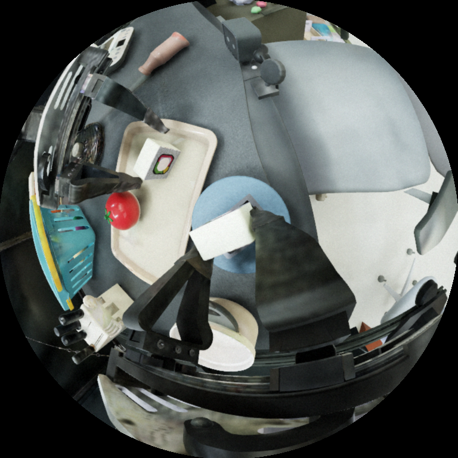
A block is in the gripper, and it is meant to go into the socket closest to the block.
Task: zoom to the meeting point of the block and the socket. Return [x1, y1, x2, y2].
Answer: [150, 120, 290, 260]
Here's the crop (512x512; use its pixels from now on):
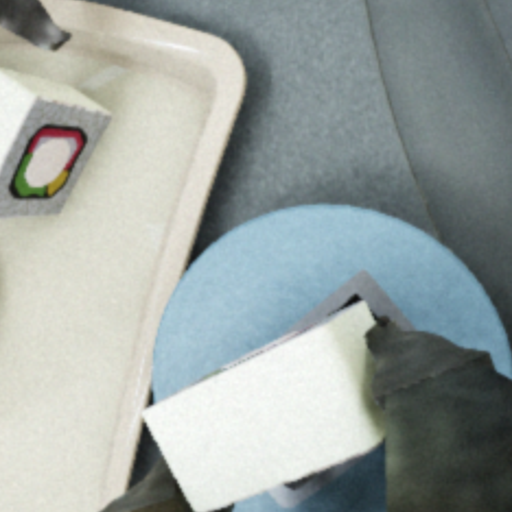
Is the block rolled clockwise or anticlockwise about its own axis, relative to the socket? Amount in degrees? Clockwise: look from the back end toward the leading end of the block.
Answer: Clockwise, 15°
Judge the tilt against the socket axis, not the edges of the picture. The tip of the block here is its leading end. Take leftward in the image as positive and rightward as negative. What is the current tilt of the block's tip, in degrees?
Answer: -3°
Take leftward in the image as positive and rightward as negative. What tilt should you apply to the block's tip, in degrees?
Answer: 3°
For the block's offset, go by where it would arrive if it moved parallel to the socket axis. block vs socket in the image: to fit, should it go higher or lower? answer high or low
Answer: low
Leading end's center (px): (310, 378)
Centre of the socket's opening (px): (321, 398)
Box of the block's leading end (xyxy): [219, 298, 407, 450]
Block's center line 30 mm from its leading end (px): (260, 422)
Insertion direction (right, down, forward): [0.26, -0.27, 0.93]
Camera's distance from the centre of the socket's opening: 13.1 cm
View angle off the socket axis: 20°
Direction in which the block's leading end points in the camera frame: [0.30, -0.27, 0.91]
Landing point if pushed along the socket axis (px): (316, 372)
